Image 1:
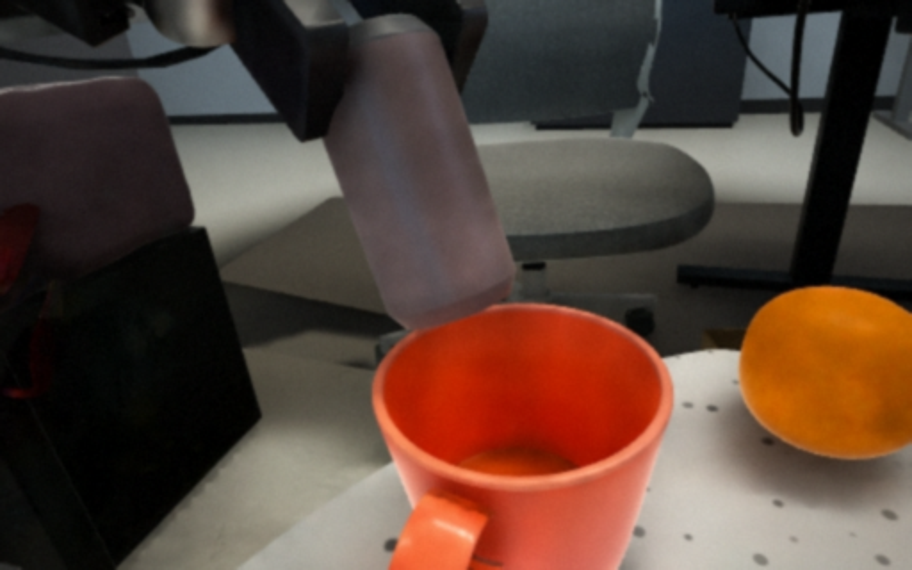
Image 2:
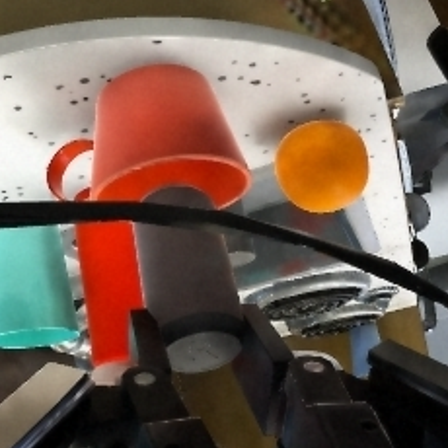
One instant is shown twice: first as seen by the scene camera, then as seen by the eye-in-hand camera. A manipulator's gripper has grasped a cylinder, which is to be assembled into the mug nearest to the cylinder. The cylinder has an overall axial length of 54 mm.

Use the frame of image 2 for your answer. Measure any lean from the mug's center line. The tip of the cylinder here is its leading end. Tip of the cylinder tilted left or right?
Left
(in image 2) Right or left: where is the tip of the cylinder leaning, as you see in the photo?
left
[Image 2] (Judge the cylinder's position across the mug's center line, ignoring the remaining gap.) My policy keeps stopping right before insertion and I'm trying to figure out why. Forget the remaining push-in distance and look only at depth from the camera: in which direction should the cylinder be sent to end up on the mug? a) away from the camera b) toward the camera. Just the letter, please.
a
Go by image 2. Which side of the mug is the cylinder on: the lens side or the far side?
the lens side
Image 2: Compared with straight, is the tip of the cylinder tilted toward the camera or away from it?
The tip is tilted 21.1° away from the camera.
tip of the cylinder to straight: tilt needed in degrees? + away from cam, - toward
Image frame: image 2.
-21.1°
